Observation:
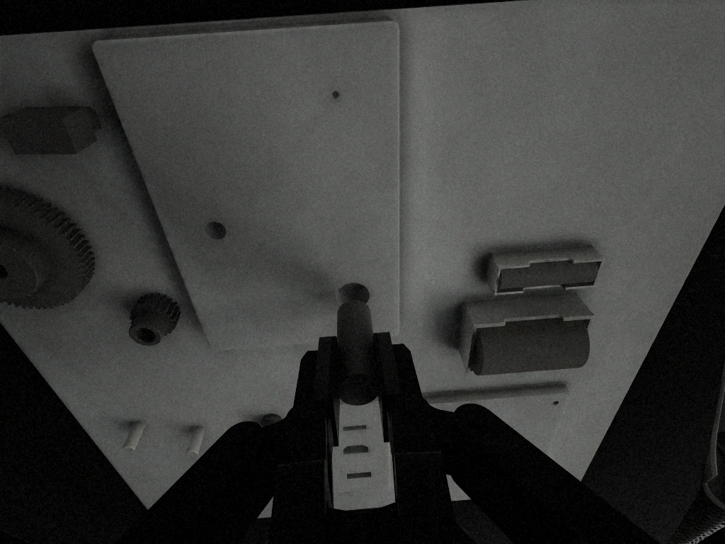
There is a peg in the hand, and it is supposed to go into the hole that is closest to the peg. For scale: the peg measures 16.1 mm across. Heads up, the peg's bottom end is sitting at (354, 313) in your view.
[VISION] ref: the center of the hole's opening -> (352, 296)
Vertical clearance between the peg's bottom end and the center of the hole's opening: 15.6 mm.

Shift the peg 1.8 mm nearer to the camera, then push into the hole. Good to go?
Not yet. That move goes the wrong way. Swing the peg's tail end 6.2° further from the camera, pivoting on its leading end. Move the peg 1.8 mm further from the camera. Then guide it straight in.

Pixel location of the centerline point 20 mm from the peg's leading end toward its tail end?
(355, 340)

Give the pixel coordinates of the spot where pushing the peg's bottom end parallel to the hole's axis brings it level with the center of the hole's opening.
(352, 293)
